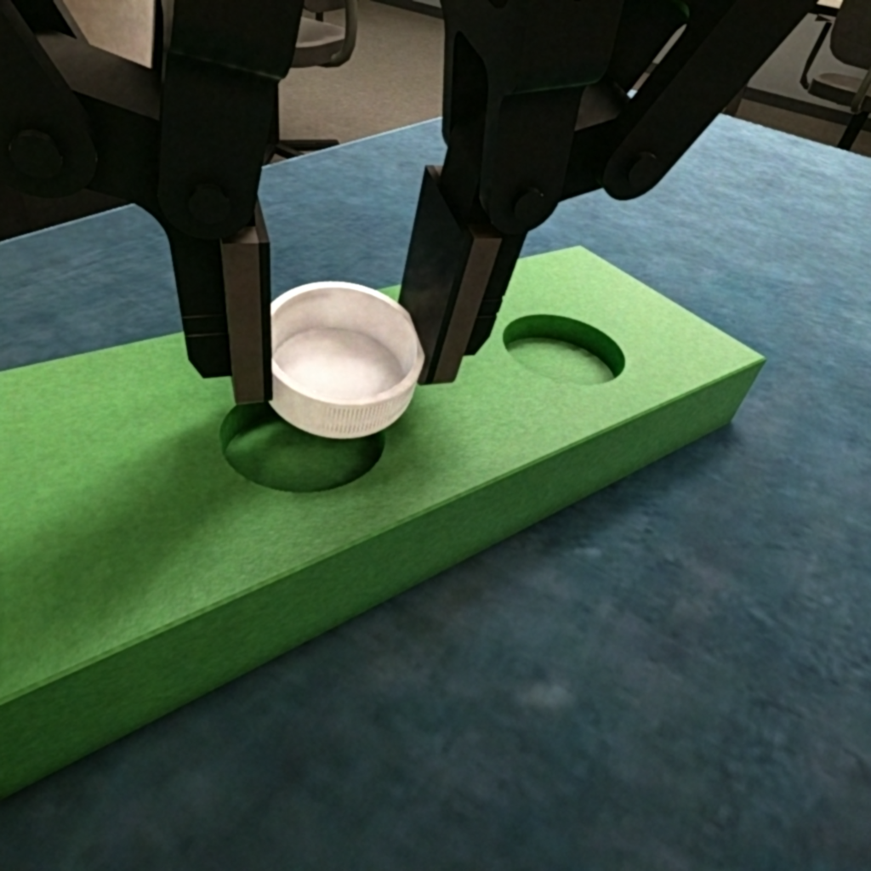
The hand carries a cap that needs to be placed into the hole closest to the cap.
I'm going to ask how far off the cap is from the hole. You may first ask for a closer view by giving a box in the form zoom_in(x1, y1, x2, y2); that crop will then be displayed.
zoom_in(170, 230, 510, 570)
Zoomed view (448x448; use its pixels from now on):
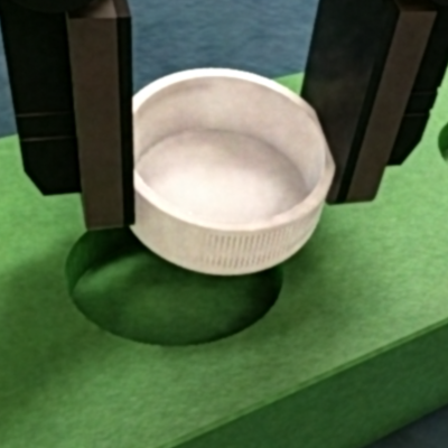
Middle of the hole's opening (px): (176, 267)
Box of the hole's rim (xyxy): [64, 203, 283, 345]
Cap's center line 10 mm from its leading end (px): (226, 158)
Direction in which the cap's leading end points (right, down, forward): [-0.21, 0.57, 0.79]
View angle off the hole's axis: 48°
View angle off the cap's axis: 40°
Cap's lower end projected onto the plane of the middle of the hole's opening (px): (218, 231)
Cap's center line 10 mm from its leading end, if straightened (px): (222, 148)
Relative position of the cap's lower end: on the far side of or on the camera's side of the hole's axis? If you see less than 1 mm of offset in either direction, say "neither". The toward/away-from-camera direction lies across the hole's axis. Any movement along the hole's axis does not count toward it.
Far side
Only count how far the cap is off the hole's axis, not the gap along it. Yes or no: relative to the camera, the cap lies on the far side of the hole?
Yes
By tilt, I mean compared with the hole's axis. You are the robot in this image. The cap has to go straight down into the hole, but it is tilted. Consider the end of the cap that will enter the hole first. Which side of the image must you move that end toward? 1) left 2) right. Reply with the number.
2
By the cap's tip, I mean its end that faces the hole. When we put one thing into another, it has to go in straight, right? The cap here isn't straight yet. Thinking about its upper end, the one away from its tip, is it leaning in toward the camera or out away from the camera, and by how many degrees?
In toward the camera, 13 degrees.
